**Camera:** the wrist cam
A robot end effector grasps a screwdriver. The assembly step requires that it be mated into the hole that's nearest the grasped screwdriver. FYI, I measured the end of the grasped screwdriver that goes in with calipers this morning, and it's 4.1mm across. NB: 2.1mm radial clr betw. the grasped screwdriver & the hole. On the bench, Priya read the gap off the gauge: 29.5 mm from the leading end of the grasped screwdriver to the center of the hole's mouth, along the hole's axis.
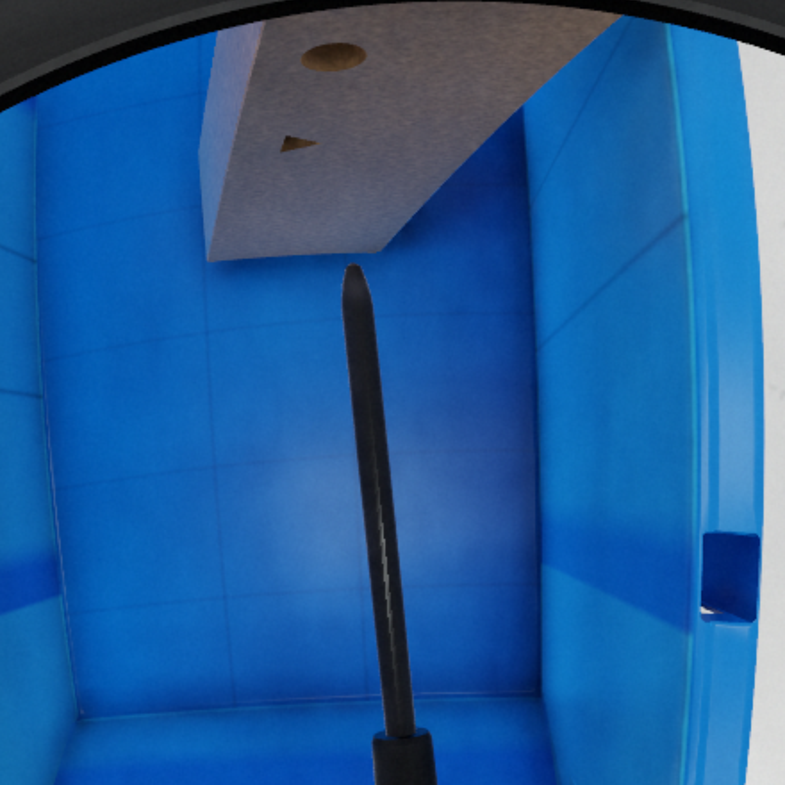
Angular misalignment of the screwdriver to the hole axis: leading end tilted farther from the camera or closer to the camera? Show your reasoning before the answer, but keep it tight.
If it were straight, the screwdriver would be seen about 74° from end-on
It's seen about 71° from end-on
Its tail end leans 74 - 71 = 3° closer to the camera, so its leading end points farther from the camera
Final answer: Farther
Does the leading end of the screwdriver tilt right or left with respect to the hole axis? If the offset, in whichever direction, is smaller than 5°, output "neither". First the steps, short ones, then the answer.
Leading end at (352, 264)
50 mm back along its center line: (390, 627)
If it were straight, that would be at (385, 625)
The difference has a component of 4.7 px right
At about 7.53 px/mm, that's 4.7 / 7.53 = 0.6 mm
Its tail end leans asin(0.6 / 50) = 1° that way, so its leading end points left
Final answer: neither
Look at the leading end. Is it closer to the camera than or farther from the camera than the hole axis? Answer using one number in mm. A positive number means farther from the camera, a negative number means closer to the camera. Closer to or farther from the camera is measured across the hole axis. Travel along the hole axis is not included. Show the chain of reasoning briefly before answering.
Leading end at (352, 264), hole at (333, 57)
Gap along the axis ≈ 29.5 mm
Pushed straight in, it lands at (335, 78)
Its miss has a component of 21.1 px farther from the camera
Scale that way ≈ 3.24 px/mm
Offset = 21.1 / 3.24 = 6.5 mm
Final answer: 6.5
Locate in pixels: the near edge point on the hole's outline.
(332, 43)
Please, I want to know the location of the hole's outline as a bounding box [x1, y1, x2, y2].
[300, 43, 366, 71]
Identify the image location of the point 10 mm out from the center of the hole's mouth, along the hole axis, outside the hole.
(339, 118)
